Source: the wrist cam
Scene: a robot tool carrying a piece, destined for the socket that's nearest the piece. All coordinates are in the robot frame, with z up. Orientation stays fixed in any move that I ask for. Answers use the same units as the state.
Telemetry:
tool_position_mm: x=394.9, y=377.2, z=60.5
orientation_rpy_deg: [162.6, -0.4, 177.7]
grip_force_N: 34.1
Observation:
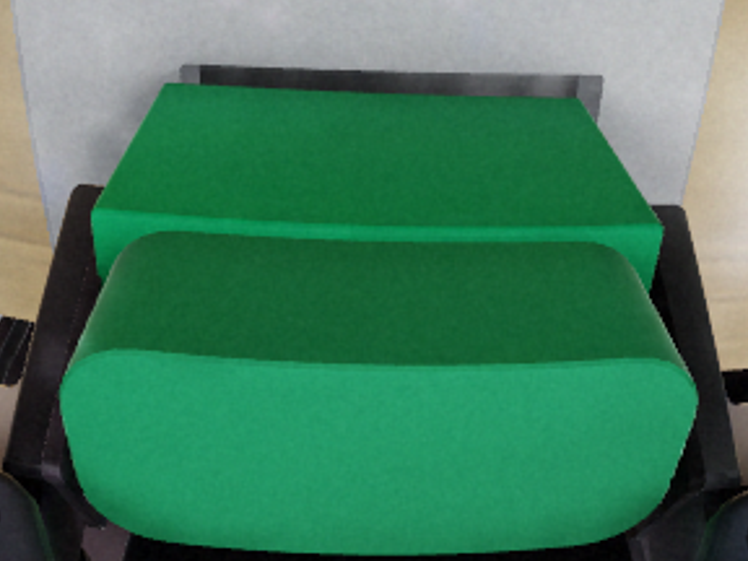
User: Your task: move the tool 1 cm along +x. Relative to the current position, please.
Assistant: x=10.0, y=0.0, z=0.0
